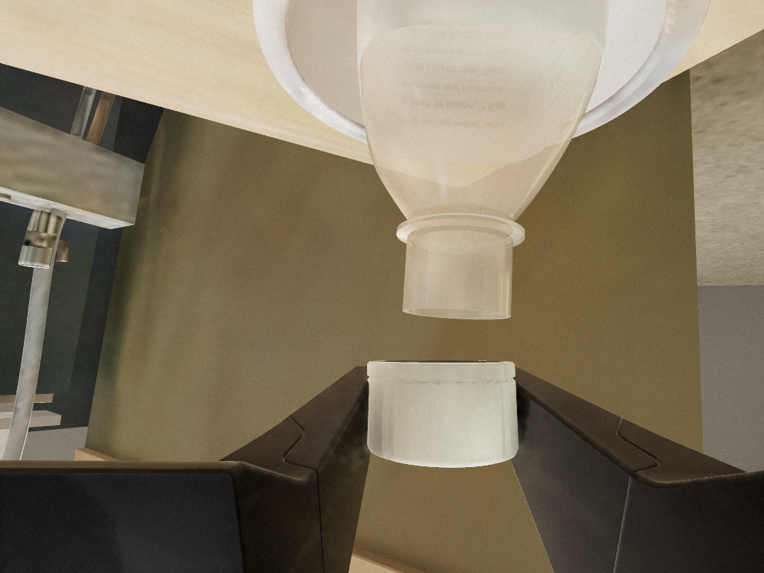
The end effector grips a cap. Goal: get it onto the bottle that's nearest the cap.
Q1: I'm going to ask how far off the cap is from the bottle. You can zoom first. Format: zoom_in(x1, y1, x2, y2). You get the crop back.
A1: zoom_in(310, 280, 560, 530)
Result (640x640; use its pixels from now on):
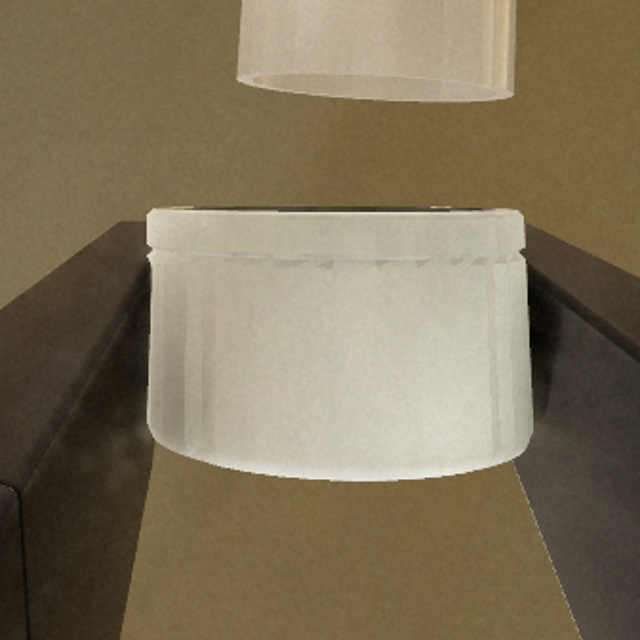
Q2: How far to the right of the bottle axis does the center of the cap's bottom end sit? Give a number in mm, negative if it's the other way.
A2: -3
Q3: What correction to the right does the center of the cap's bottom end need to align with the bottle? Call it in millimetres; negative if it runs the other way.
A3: +3
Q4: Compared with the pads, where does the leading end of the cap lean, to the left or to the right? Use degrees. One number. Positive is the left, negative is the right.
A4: -0.1
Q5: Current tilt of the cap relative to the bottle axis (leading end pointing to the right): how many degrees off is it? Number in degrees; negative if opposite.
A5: -4.2
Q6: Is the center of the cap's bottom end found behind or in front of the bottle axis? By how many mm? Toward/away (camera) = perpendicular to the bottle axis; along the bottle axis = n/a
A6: 2 mm in front
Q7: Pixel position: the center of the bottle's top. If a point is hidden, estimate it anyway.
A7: (372, 88)
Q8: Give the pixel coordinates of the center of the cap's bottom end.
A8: (331, 208)
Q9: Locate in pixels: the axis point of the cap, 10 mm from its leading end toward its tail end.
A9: (333, 326)
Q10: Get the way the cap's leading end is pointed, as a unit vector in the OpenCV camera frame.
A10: [0.00, -0.99, 0.15]
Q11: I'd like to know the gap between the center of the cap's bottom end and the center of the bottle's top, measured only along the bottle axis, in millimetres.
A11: 11
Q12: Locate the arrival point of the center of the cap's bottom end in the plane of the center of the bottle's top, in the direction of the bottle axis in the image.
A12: (337, 83)
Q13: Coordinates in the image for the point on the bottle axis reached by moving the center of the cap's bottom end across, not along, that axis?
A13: (366, 211)
